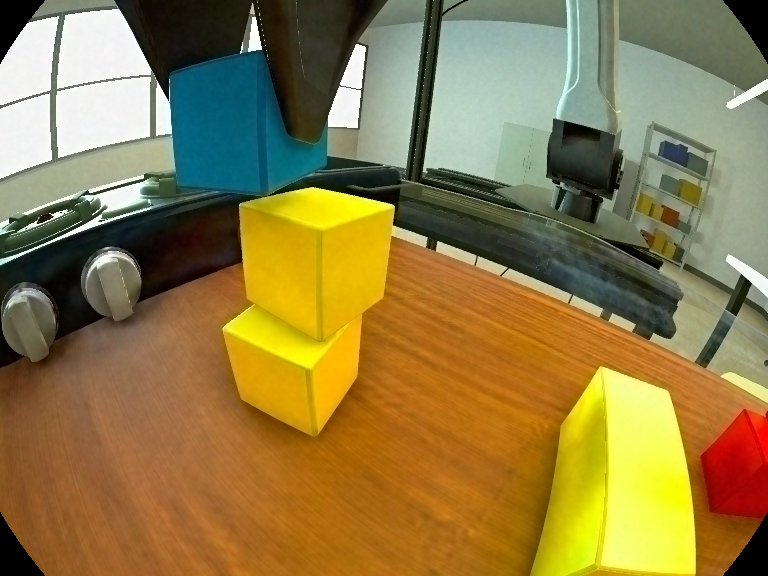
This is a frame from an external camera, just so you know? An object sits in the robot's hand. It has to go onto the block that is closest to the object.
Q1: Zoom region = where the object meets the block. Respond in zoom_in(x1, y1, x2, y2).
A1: zoom_in(100, 0, 520, 420)
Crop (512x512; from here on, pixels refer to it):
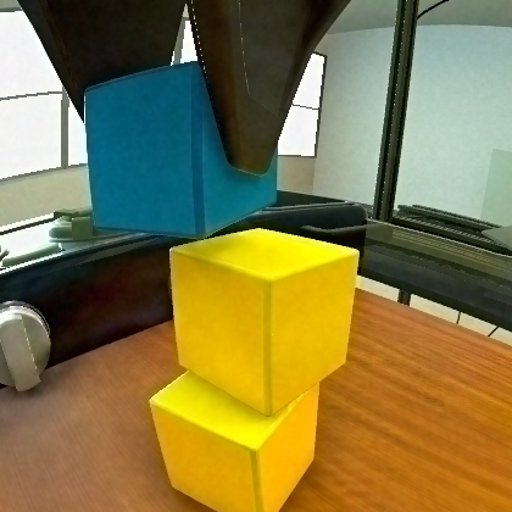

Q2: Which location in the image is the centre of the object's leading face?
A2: (186, 214)

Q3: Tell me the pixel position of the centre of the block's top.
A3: (263, 246)

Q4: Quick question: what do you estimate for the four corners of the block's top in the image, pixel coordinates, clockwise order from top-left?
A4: (164, 247), (259, 227), (362, 249), (271, 278)

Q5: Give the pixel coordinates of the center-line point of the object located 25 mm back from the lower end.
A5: (183, 96)

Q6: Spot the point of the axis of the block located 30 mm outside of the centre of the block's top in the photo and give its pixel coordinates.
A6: (272, 102)

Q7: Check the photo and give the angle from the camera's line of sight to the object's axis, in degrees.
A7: 76 degrees

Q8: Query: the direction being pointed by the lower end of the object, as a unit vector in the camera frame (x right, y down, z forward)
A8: [-0.08, 0.82, 0.57]

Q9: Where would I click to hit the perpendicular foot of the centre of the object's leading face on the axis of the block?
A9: (265, 215)

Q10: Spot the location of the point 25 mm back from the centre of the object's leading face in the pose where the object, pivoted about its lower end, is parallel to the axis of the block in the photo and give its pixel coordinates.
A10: (190, 96)

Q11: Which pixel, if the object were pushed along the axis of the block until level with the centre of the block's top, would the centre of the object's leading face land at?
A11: (187, 244)

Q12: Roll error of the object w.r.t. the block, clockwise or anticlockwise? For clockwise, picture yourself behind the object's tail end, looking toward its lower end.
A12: Anticlockwise

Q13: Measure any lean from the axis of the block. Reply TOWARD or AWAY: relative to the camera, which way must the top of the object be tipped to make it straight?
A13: AWAY

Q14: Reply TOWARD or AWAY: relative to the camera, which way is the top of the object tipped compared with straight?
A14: TOWARD

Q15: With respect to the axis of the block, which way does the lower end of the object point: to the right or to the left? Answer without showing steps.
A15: Right

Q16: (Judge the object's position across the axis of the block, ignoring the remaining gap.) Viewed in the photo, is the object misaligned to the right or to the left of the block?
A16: Left

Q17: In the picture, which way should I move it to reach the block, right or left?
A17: right
